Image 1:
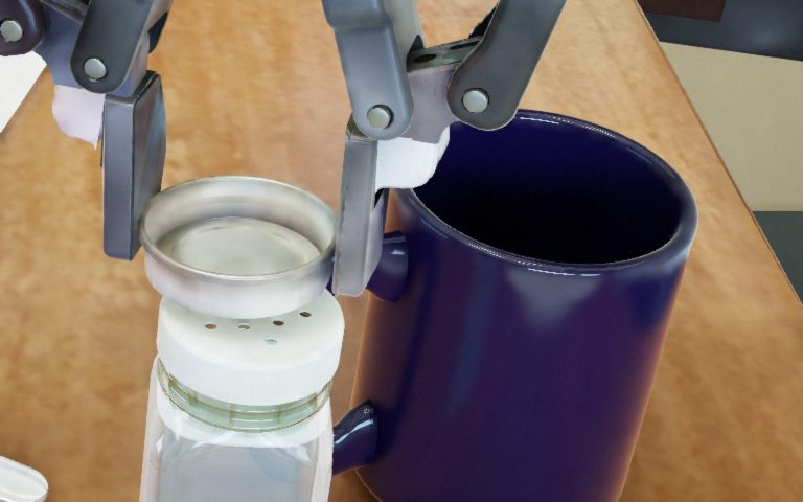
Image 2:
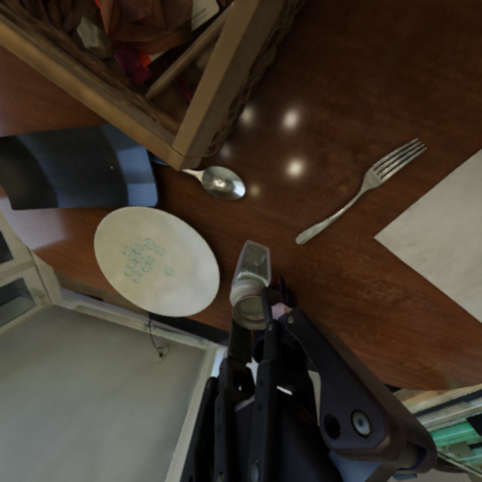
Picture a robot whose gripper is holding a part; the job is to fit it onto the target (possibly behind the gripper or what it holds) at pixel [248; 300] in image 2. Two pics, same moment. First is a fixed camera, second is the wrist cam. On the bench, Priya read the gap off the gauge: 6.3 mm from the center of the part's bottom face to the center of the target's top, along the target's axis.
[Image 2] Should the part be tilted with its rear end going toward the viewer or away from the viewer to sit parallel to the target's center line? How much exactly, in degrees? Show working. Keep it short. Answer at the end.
Leading end at (254, 305)
10 mm back along its center line: (254, 313)
If it were straight, that would be at (254, 313)
The difference has a component of 0.3 px toward the viewer
At about 0.74 px/mm, that's 0.3 / 0.74 = 0.4 mm
Its rear end leans asin(0.4 / 10) = 2° that way, so its leading end points away from the viewer
Answer: Away, 2°

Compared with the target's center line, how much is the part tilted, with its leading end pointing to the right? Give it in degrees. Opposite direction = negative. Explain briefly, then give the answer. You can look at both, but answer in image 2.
Leading end at (254, 305)
10 mm back along its center line: (254, 313)
If it were straight, that would be at (254, 313)
The difference has a component of 0.6 px to the right
At about 1.05 px/mm, that's 0.6 / 1.05 = 0.6 mm
Its rear end leans asin(0.6 / 10) = 3° that way, so its leading end points to the left
Answer: -3

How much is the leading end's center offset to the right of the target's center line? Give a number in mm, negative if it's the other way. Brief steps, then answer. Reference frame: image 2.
Leading end at (254, 305), target at (248, 300)
Gap along the axis ≈ 6.3 mm
Pushed straight on, it lands at (255, 300)
Its miss has a component of 6.9 px to the right
Scale that way ≈ 0.95 px/mm
Offset = 6.9 / 0.95 = 7.3 mm
Answer: 7.3

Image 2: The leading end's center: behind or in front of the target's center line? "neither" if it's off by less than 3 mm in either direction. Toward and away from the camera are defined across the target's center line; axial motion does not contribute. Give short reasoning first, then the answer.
Image 2: leading end at (254, 305), target at (248, 300)
Image 1: leading end at (238, 268), target at (253, 310)
Let g be the gap along the axis, d the offset away from image 2's camera, and s the offset to the right in image 2
s ≈ 7.3 mm
In image 2 it looks 3.3 mm out along the axis: 0.72 g + 0.7 d - 0.02 s = 3.3
In image 1 it looks -4.4 mm across the axis (right is positive): 0.92 d - 0.4 s = -4.4
Solving: g = 6.4 mm, d = -1.6 mm
Answer: neither
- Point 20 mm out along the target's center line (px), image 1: (262, 234)
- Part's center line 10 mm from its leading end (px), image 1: (240, 229)
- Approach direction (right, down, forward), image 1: [-0.14, 0.82, 0.55]
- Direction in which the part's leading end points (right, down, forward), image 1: [-0.08, 0.85, 0.52]
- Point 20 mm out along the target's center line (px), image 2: (246, 316)
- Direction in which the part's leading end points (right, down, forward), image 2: [0.08, -0.39, 0.92]
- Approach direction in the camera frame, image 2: [0.13, -0.42, 0.90]
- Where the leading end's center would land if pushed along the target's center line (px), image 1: (235, 291)
